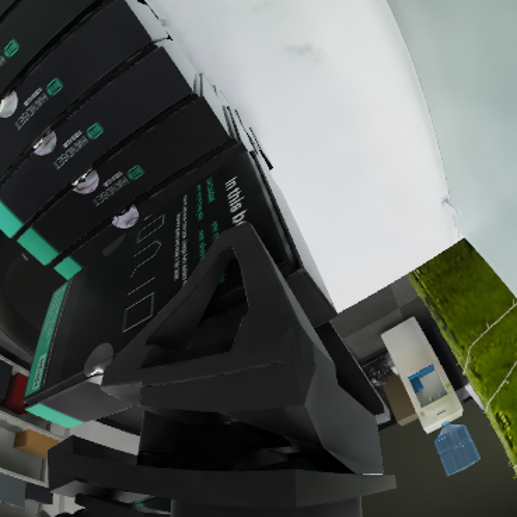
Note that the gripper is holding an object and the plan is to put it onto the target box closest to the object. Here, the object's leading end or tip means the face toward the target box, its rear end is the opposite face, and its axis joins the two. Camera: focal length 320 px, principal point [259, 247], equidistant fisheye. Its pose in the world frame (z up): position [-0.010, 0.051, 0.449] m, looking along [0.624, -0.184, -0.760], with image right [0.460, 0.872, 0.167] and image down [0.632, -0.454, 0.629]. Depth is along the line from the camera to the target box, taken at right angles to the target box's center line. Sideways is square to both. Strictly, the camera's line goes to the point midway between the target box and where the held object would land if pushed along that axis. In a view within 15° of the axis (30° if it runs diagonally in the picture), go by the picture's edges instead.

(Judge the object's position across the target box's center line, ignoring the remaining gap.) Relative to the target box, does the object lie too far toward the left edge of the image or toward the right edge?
It lies too far toward the right edge.
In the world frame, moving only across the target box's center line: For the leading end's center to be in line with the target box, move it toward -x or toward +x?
-x
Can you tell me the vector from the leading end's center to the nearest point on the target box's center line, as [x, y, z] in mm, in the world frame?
[-4.0, -6.4, 0.0]
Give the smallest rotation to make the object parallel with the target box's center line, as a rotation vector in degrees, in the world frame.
[0, 0, 0]
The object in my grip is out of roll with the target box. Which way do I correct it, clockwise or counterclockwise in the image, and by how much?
Clockwise, by 3°.
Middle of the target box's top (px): [142, 226]
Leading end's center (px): [148, 246]
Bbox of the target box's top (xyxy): [56, 147, 262, 287]
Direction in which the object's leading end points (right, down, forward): [-0.18, -0.63, 0.76]
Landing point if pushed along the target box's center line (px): [151, 226]
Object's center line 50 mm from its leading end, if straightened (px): [141, 298]
